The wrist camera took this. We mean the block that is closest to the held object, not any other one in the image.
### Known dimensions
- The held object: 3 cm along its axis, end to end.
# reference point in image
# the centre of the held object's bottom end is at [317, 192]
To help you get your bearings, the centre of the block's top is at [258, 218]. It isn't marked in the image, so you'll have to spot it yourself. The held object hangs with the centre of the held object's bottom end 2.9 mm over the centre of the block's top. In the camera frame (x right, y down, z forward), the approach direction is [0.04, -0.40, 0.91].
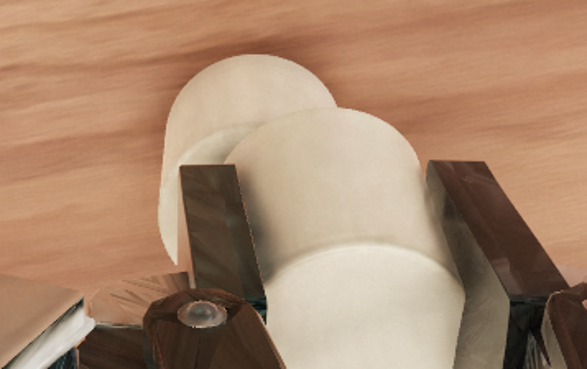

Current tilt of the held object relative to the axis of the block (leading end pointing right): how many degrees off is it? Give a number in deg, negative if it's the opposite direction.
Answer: -2

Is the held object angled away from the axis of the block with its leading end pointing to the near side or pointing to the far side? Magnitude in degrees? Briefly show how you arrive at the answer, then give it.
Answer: If it were straight, the held object would be seen about 26° from end-on
It's seen about 37° from end-on
Its back end leans 37 - 26 = 11° to the far side, so its leading end points to the near side
Final answer: Near side, 11°

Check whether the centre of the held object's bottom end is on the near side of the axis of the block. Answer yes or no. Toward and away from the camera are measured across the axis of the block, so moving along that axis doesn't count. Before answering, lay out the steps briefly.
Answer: Leading end at [317, 192], block at [258, 218]
Gap along the axis ≈ 2.9 mm
Pushed straight on, it lands at [315, 183]
Its miss has a component of 26.5 px to the near side
Scale that way ≈ 6.34 px/mm
Offset = 26.5 / 6.34 = 4.2 mm
Final answer: Yes

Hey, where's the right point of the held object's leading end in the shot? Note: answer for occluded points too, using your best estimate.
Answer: [421, 176]

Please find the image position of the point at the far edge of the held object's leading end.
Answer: [326, 272]
